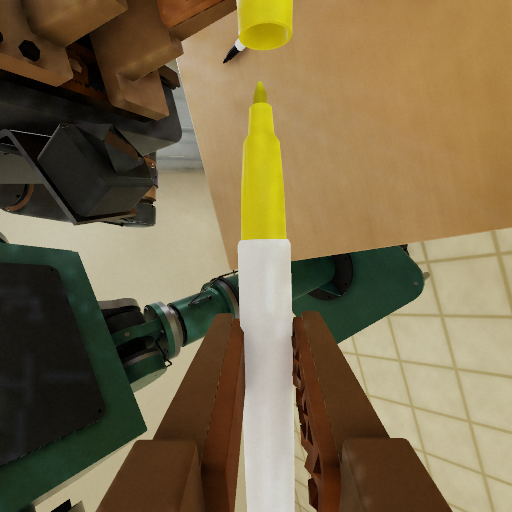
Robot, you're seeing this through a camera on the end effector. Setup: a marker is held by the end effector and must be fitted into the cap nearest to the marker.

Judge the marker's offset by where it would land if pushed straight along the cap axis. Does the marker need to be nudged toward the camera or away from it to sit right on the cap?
Away from it
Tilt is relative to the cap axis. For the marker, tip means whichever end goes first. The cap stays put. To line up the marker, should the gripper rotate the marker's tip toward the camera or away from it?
Rotate the tip 14° toward the camera.
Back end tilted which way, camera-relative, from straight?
Toward the camera.
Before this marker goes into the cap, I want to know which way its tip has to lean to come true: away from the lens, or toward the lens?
Toward the lens
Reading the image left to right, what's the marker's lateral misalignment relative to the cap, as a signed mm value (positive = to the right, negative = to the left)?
-2 mm
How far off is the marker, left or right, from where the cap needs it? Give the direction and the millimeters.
2 mm left
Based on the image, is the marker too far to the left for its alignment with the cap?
Yes
